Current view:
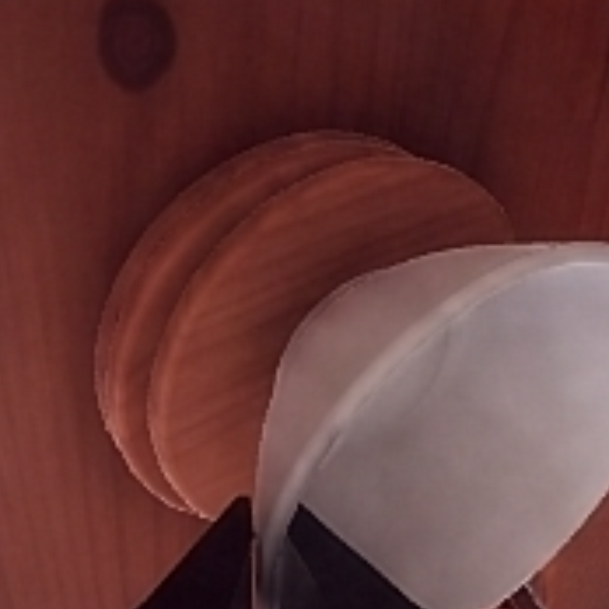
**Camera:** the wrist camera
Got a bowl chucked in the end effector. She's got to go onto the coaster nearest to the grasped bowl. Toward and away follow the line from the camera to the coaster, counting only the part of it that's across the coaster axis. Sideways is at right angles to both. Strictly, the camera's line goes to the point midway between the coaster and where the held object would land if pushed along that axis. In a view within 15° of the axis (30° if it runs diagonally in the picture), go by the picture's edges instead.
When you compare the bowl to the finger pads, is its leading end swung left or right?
left

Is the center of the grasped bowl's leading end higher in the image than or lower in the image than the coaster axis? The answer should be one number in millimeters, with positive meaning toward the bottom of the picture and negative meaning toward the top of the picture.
-2.1

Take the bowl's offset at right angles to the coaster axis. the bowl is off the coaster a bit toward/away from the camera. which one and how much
toward, 7.1 mm
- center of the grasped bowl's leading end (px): (365, 360)
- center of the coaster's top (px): (362, 371)
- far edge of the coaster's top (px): (444, 451)
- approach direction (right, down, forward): [-0.48, -0.62, 0.62]
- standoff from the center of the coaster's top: 4.3 mm
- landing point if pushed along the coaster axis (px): (352, 348)
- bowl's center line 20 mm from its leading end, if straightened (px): (428, 420)
